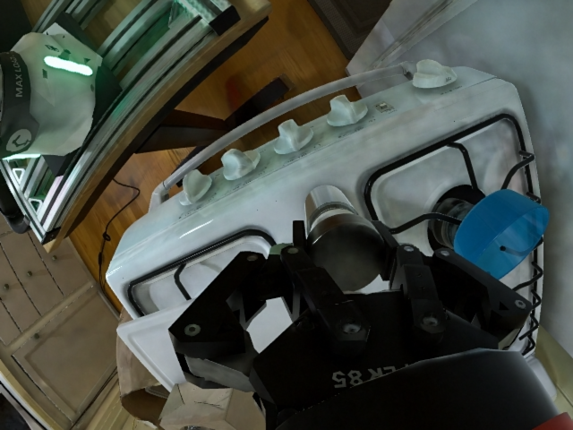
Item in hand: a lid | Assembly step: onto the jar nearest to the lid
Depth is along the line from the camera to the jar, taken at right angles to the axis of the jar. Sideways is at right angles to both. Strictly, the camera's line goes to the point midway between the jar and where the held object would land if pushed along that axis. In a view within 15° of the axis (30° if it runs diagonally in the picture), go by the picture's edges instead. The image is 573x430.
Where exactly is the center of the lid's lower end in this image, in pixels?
(342, 248)

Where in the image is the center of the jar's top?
(338, 238)

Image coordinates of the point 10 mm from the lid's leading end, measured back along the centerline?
(345, 257)

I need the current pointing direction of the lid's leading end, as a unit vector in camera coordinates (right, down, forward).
[-0.01, -0.38, 0.92]

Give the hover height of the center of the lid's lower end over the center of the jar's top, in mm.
34.6 mm

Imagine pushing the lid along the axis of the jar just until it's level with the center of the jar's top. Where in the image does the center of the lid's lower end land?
(335, 228)

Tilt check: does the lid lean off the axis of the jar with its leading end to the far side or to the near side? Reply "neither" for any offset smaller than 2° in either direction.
Near side

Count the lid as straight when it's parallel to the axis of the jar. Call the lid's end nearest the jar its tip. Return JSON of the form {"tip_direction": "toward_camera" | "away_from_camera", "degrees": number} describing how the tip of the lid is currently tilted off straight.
{"tip_direction": "toward_camera", "degrees": 7}

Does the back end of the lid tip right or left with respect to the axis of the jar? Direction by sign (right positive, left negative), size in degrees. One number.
1

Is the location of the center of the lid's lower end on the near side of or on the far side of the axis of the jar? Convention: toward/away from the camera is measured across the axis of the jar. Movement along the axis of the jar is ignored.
Near side

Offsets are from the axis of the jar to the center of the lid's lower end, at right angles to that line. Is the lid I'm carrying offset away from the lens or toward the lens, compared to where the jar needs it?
It's offset toward the lens.
